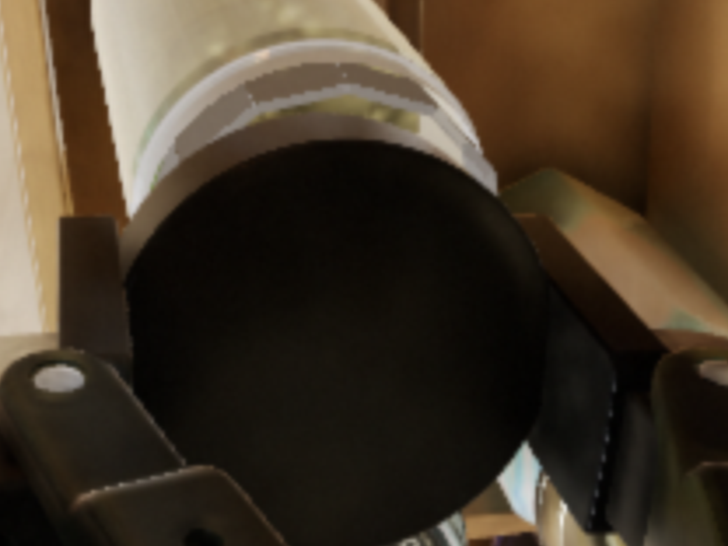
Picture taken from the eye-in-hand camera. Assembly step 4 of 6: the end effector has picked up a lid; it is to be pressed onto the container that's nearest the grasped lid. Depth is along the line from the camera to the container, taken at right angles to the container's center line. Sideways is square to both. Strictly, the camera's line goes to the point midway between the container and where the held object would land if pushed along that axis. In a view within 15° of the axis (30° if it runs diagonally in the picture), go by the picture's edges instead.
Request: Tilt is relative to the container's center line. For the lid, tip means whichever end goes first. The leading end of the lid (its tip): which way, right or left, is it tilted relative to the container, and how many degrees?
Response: Left, 3°
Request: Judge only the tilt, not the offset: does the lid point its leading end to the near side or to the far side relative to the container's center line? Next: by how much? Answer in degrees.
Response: far side, 8 deg
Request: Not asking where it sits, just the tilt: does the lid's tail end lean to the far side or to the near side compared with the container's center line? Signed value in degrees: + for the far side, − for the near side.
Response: -8
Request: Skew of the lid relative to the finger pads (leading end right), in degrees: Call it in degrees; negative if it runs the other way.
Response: -1
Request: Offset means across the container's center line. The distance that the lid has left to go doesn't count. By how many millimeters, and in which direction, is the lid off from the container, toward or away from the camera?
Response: 2.9 mm away from the camera
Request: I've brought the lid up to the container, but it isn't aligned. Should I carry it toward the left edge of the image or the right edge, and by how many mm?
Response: The right edge, 5.3 mm
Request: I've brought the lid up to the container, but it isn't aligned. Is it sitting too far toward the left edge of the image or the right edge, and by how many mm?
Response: The left edge, 5.3 mm
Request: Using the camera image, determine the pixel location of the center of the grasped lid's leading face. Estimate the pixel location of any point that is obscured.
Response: (309, 315)
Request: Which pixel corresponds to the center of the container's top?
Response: (328, 249)
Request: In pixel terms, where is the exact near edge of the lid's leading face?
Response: (227, 131)
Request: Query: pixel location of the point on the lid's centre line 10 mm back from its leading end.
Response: (328, 349)
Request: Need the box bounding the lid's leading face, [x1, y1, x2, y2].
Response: [100, 111, 515, 504]
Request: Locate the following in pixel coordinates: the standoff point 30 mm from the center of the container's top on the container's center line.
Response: (392, 389)
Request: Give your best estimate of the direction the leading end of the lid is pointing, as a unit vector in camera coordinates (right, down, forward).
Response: [-0.04, -0.23, 0.97]
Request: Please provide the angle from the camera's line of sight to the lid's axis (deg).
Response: 26 deg
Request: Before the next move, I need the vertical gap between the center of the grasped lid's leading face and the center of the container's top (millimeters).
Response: 7.5 mm
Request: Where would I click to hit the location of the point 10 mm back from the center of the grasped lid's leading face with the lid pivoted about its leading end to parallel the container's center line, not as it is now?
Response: (327, 362)
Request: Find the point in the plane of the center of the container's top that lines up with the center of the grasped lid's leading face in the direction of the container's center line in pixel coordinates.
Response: (296, 283)
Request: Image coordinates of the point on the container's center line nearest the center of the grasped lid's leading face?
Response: (342, 279)
